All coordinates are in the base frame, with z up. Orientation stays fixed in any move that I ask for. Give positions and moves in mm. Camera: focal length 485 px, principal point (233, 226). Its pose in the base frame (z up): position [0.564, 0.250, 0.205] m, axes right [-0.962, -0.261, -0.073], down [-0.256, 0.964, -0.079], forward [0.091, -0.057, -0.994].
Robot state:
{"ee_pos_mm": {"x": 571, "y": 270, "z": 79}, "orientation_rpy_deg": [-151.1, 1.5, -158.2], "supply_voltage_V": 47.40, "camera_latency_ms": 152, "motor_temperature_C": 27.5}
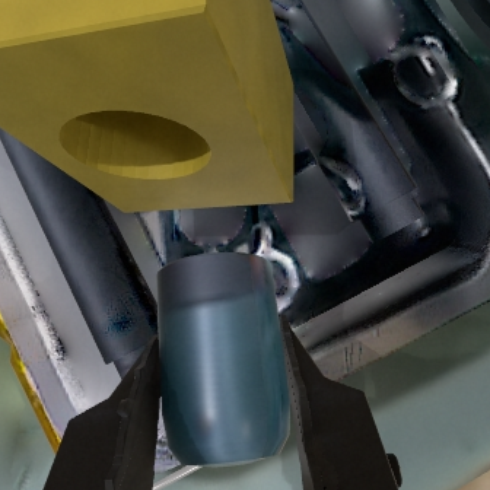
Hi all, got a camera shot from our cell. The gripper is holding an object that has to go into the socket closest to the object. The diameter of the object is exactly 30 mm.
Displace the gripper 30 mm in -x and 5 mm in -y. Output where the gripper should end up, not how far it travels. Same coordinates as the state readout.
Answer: {"x": 541, "y": 265, "z": 79}

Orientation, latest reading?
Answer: [-151.1, 1.5, -158.2]

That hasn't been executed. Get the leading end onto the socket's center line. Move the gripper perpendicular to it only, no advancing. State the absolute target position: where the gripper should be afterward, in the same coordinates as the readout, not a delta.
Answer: {"x": 589, "y": 270, "z": 100}
